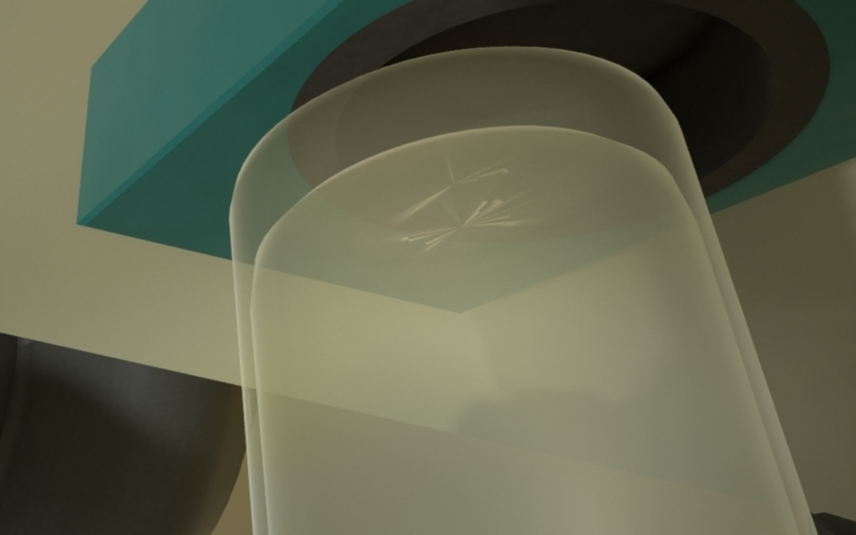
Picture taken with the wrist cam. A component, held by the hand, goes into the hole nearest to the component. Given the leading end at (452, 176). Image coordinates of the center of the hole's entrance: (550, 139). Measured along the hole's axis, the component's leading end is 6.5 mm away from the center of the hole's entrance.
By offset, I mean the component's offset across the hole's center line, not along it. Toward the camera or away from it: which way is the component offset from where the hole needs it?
Toward
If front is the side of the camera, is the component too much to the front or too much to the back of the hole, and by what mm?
Too much to the front, 4.3 mm.
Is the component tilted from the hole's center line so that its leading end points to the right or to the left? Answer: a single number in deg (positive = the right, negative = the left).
-6
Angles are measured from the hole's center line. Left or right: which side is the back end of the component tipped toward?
Right
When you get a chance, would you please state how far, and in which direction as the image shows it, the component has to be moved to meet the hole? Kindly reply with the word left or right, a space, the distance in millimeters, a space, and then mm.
right 14.5 mm
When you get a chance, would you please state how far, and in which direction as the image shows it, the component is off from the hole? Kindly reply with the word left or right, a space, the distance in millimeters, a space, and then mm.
left 14.5 mm
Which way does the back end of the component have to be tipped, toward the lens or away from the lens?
Away from the lens
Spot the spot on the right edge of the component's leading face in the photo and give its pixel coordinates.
(661, 132)
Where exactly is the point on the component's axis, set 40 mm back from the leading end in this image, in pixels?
(508, 455)
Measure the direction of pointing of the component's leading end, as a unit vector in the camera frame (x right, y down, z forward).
[-0.16, -0.90, 0.41]
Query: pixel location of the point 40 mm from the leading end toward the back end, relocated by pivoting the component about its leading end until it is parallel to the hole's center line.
(475, 462)
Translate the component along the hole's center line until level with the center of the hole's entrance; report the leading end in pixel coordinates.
(449, 136)
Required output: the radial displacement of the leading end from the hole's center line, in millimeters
15.2 mm
